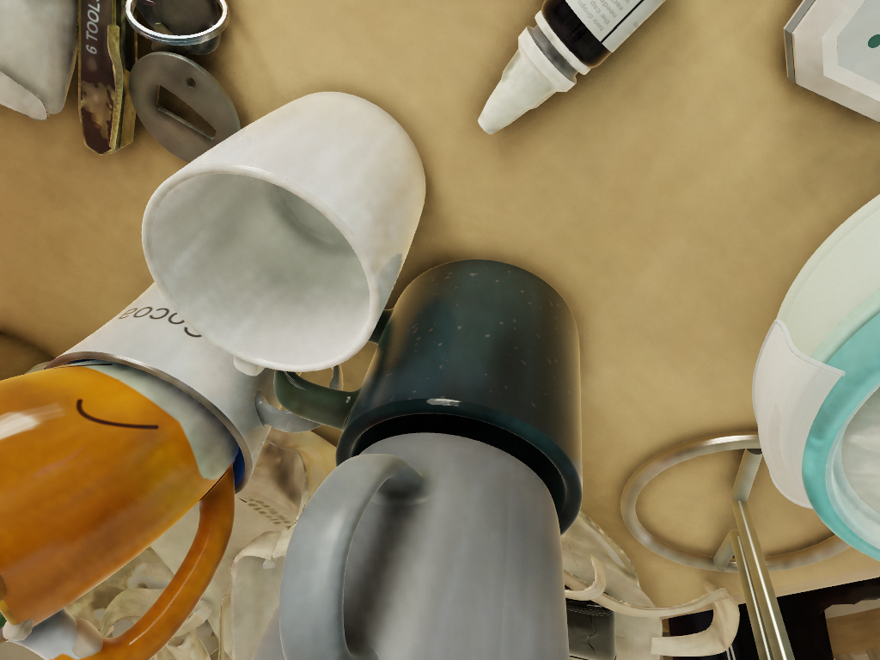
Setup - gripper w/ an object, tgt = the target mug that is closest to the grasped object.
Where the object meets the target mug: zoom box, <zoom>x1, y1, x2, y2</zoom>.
<zoom>300, 280, 680, 660</zoom>
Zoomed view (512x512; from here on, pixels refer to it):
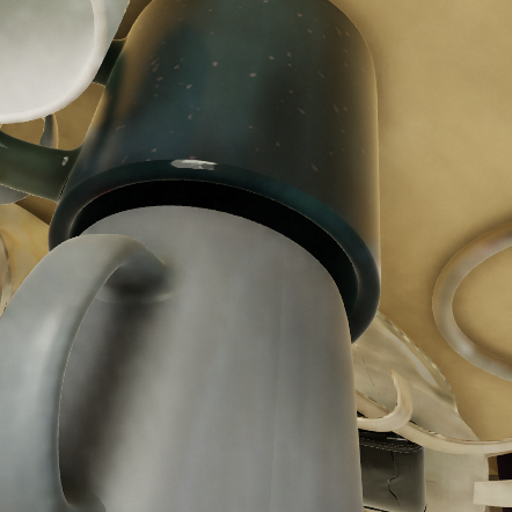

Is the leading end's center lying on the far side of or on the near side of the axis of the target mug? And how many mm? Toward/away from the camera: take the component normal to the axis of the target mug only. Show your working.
Leading end at (201, 296), target mug at (206, 285)
Gap along the axis ≈ 7.0 mm
Pushed straight in, it lands at (205, 274)
Its miss has a component of 11.2 px to the near side
Scale that way ≈ 2.06 px/mm
Offset = 11.2 / 2.06 = 5.4 mm
Answer: 5.4 mm to the near side

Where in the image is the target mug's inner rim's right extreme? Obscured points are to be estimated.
(358, 319)

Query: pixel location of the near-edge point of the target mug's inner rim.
(226, 186)

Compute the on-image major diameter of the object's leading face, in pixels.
282

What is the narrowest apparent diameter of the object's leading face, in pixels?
158

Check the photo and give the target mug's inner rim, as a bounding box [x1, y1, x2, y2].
[61, 181, 361, 366]

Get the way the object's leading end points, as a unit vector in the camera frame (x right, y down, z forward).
[0.19, -0.62, 0.76]

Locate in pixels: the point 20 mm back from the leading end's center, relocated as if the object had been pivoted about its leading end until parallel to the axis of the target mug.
(187, 366)
